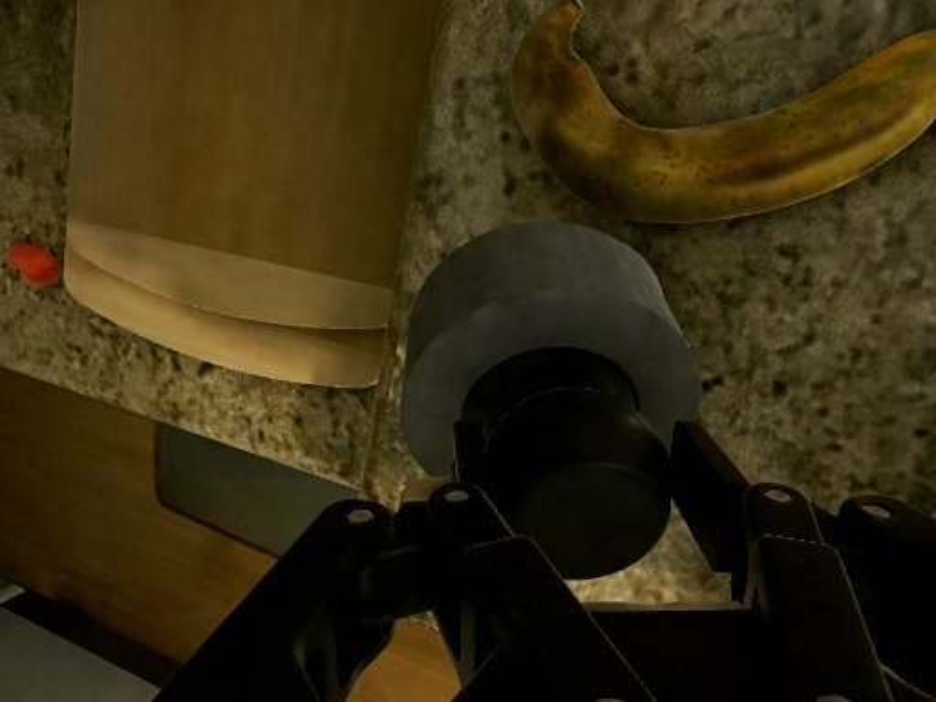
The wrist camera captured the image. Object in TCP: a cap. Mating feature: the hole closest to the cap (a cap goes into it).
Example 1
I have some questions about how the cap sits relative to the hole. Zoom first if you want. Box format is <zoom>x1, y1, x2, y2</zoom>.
<zoom>390, 290, 710, 610</zoom>
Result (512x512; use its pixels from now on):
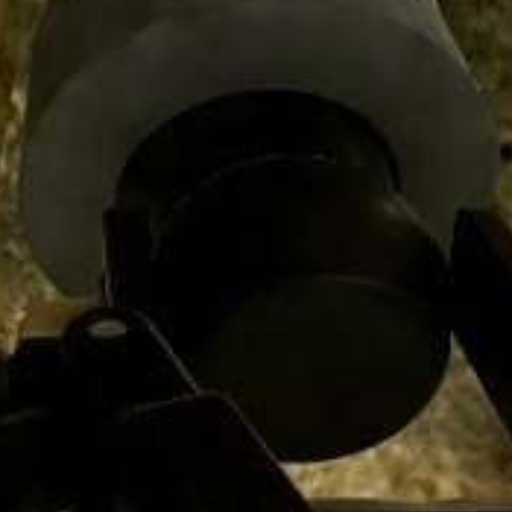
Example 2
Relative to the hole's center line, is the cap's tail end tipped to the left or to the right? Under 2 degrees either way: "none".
none
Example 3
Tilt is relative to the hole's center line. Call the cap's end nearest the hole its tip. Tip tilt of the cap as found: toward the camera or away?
As found, the tip is tilted 6° away from the camera.
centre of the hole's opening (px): (256, 204)
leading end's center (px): (271, 213)
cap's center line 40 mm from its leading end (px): (308, 365)
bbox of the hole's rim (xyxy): [114, 90, 400, 300]
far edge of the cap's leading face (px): (288, 303)
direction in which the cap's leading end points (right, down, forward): [-0.02, -0.50, 0.86]
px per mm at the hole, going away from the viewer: 3.6
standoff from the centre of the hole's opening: 3.6 mm
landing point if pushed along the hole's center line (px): (268, 201)
